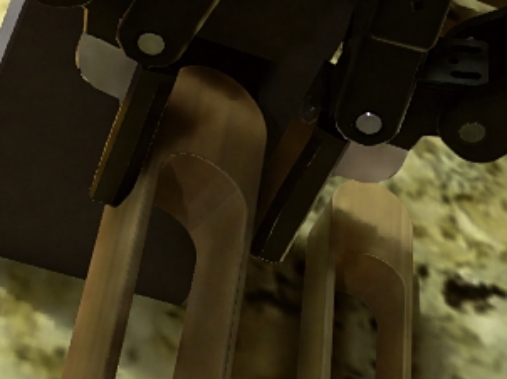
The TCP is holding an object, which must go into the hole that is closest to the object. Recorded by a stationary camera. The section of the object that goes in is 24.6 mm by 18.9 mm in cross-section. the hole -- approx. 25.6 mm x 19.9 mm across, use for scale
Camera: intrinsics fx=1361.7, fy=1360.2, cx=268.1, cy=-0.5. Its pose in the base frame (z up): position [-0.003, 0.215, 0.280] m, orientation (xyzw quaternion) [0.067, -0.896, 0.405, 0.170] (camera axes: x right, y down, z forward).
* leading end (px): (203, 97)
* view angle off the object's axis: 43 degrees
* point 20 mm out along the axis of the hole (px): (212, 145)
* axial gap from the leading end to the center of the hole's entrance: 4 mm
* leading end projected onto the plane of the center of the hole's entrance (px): (204, 83)
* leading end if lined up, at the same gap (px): (216, 93)

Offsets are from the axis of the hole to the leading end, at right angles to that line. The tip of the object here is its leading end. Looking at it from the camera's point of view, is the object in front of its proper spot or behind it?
behind

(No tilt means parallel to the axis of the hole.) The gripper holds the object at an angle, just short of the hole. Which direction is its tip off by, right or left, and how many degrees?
Right, 4 degrees

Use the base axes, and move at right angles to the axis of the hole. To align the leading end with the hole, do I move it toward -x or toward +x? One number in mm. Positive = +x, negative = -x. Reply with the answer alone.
-2

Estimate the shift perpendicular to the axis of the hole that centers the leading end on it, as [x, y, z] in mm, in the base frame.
[-2.3, 0.1, 2.3]

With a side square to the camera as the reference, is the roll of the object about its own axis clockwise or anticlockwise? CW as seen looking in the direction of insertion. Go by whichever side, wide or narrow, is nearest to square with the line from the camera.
clockwise

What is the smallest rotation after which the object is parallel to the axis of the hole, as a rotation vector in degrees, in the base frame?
[0, 0, 4]

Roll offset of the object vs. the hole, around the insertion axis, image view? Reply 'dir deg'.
cw 12

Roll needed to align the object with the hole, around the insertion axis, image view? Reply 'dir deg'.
ccw 12

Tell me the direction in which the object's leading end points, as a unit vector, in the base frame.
[-0.13, -0.99, -0.01]
